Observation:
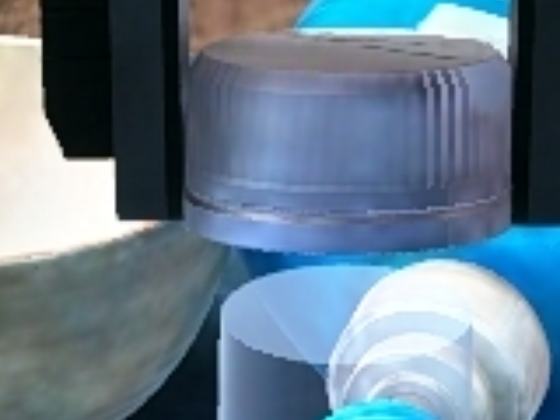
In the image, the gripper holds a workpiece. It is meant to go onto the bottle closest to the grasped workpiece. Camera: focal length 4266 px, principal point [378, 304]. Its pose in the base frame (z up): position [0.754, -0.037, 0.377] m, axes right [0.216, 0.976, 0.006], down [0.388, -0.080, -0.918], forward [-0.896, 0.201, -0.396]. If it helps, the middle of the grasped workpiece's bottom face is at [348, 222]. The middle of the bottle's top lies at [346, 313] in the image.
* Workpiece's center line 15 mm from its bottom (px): [348, 73]
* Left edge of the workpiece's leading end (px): [182, 222]
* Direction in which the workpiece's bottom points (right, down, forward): [0.00, 0.98, 0.21]
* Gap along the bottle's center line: 7.7 mm
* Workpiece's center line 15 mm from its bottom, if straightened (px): [349, 81]
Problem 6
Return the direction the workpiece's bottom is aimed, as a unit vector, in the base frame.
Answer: [0.19, -0.04, -0.98]
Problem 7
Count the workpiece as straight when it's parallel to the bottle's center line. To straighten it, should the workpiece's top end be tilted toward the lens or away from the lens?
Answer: Toward the lens, 11 degrees.
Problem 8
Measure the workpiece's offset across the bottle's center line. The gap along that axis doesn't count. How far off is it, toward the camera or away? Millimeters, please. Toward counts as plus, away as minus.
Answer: -4.9 mm
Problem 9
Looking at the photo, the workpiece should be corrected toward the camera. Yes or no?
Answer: Yes
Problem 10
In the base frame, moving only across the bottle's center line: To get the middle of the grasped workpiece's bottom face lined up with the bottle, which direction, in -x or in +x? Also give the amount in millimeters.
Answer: +x, 4.8 mm
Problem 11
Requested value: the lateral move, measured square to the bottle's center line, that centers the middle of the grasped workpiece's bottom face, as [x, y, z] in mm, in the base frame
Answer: [4.8, -1.2, 0.0]
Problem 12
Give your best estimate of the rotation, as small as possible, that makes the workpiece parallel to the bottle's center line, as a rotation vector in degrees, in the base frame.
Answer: [2, 11, 0]
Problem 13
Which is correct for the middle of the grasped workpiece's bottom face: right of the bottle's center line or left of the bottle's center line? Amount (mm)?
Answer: Right, 0.2 mm
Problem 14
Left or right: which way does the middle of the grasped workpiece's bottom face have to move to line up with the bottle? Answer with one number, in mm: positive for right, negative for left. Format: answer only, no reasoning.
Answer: -0.2
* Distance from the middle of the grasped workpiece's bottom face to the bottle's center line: 4.9 mm
